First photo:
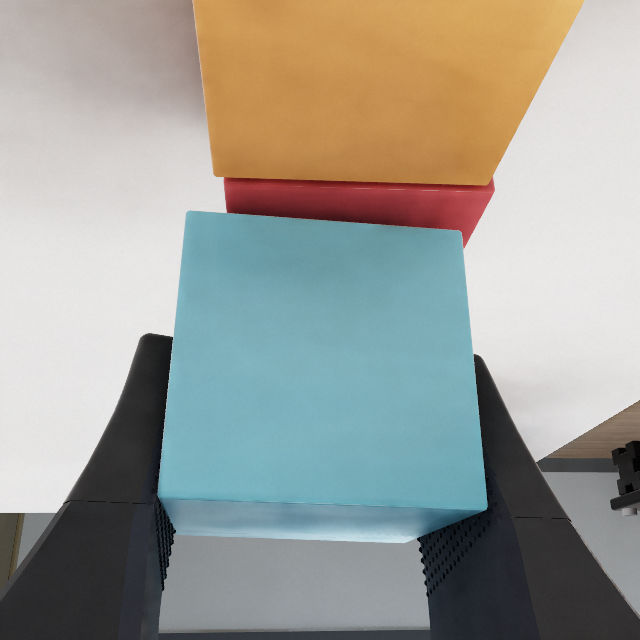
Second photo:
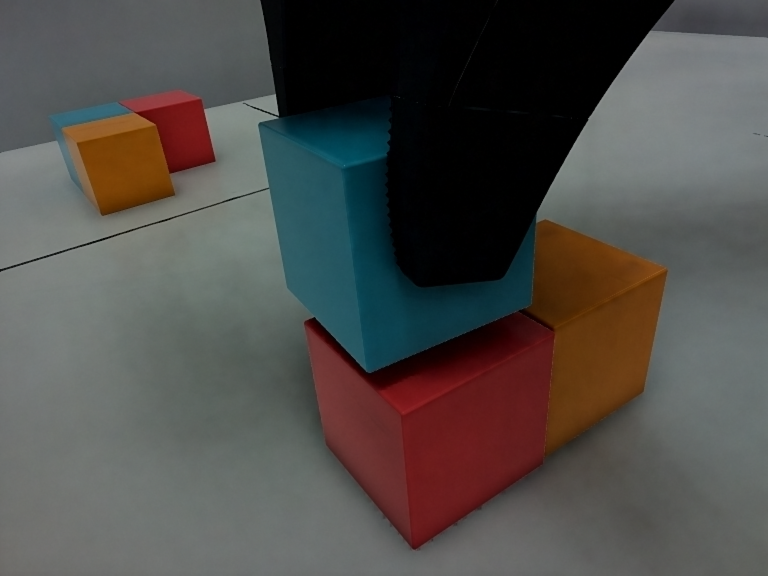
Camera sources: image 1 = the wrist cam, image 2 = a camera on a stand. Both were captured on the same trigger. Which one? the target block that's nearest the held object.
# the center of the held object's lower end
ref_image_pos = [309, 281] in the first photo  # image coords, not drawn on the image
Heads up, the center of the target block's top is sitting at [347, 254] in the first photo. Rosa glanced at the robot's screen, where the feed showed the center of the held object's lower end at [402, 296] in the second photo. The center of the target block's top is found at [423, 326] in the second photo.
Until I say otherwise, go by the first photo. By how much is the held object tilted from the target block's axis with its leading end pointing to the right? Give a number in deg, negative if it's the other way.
+1

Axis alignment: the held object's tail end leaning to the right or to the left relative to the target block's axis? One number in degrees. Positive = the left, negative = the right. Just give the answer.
+1

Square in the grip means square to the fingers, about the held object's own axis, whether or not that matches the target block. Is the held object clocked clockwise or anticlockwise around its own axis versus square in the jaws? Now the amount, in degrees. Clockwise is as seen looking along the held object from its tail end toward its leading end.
1° anticlockwise

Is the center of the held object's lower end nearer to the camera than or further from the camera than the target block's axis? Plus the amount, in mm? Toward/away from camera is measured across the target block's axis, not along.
0 mm

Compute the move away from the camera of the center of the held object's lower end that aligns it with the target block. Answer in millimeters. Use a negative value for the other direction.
0

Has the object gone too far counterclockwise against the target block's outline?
No

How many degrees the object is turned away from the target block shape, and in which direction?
4° clockwise

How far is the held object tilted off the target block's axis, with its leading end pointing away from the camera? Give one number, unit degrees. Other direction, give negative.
0
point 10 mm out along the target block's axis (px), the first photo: [349, 307]
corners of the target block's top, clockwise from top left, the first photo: [221, 183], [498, 190], [437, 306], [234, 302]
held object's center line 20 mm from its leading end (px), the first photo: [308, 395]
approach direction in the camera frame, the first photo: [-0.01, -0.92, 0.40]
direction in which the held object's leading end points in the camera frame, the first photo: [0.00, -0.91, 0.41]
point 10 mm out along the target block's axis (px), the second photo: [421, 287]
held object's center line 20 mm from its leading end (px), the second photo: [396, 214]
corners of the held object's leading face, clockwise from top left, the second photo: [286, 289], [426, 242], [532, 305], [368, 375]
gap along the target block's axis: 5 mm
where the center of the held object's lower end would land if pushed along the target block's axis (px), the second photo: [403, 315]
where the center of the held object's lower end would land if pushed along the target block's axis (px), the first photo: [309, 256]
